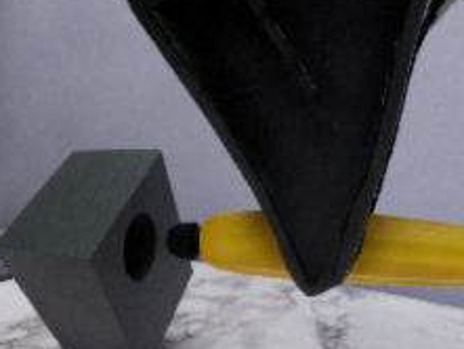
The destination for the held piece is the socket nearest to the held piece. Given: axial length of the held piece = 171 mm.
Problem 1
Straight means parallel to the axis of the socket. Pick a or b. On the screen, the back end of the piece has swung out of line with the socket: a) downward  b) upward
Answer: b
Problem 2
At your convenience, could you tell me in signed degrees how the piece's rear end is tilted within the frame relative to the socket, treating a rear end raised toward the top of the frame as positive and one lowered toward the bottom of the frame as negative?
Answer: +5°
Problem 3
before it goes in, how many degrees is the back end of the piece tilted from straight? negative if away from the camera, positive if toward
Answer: +2°
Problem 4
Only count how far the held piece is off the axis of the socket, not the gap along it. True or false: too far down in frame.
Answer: False
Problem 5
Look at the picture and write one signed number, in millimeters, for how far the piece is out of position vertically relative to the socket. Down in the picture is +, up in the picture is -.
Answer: -3 mm
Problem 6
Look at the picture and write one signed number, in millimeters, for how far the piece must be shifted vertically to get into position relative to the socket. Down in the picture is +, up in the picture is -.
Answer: +3 mm
